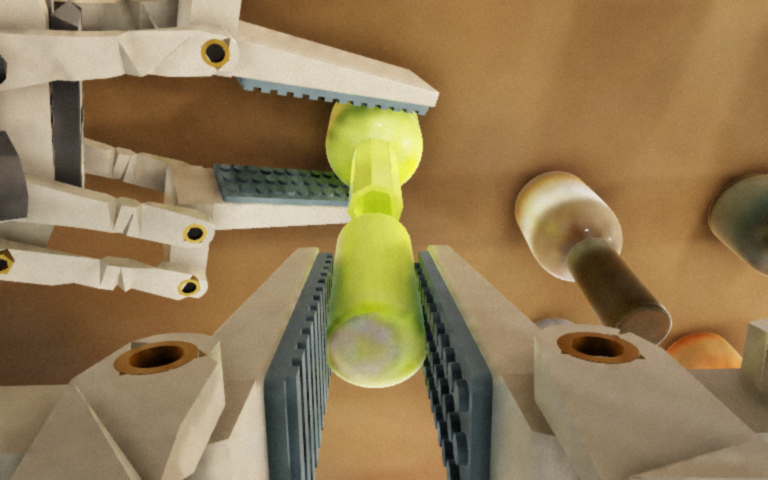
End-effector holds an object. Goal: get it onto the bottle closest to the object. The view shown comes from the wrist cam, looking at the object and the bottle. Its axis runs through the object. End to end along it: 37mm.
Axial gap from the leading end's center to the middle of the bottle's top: 6.4 mm
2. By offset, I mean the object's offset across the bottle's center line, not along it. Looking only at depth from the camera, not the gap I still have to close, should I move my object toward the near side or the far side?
Toward the near side.
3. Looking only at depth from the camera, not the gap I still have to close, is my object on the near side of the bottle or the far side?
It's on the far side.
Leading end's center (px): (373, 245)
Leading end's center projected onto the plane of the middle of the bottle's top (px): (373, 231)
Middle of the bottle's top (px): (375, 209)
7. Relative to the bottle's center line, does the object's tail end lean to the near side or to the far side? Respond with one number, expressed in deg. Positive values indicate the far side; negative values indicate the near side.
-2
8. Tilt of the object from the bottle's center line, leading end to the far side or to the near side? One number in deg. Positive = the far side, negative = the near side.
2
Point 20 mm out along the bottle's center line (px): (376, 254)
